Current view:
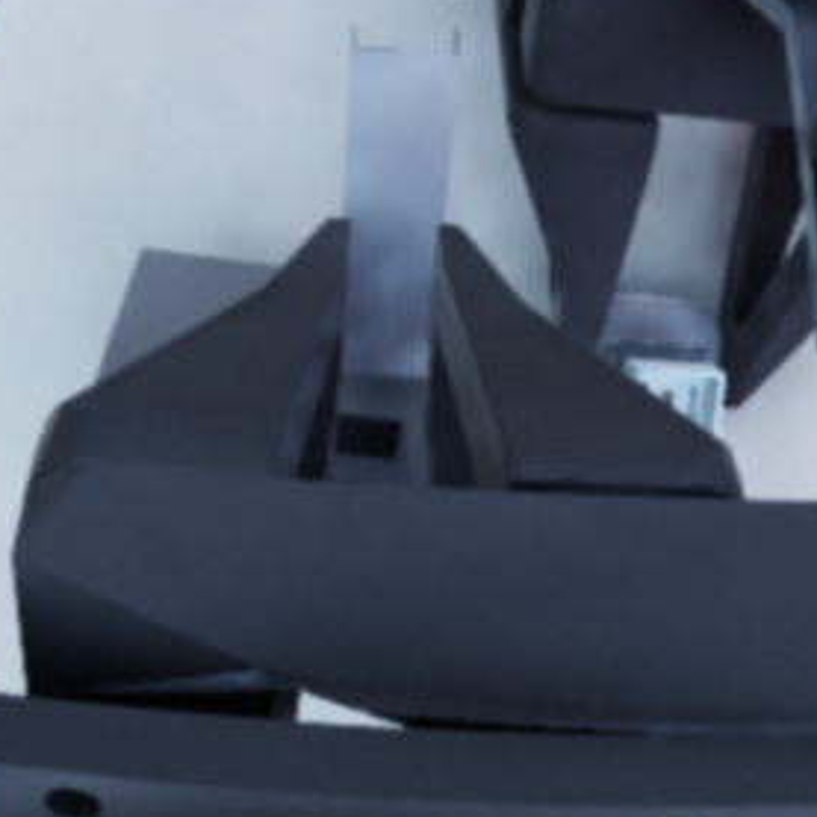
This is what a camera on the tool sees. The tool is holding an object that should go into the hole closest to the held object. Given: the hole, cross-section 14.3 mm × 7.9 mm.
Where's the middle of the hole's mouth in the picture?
(346, 434)
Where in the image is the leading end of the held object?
(384, 359)
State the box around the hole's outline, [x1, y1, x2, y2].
[289, 408, 401, 460]
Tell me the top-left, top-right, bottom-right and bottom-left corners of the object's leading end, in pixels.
(339, 341), (430, 347), (430, 378), (336, 372)
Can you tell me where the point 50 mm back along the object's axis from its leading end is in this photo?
(405, 45)
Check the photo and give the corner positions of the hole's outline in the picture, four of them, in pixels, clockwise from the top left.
(295, 408), (401, 421), (398, 460), (289, 446)
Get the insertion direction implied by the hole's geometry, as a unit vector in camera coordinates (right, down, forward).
[-0.10, 0.87, 0.49]
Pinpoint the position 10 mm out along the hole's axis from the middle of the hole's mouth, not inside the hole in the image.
(354, 375)
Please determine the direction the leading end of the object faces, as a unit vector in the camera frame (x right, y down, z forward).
[-0.03, 0.83, 0.56]
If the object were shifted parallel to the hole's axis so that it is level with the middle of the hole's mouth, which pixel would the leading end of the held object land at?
(381, 376)
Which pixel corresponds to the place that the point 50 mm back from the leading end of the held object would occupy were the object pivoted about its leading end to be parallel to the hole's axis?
(431, 32)
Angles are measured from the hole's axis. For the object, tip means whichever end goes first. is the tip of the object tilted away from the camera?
yes
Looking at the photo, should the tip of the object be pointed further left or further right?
It should be pointed further left.
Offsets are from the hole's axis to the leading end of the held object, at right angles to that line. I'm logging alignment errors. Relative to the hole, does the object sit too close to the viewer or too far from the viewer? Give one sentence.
It sits too far from the viewer.
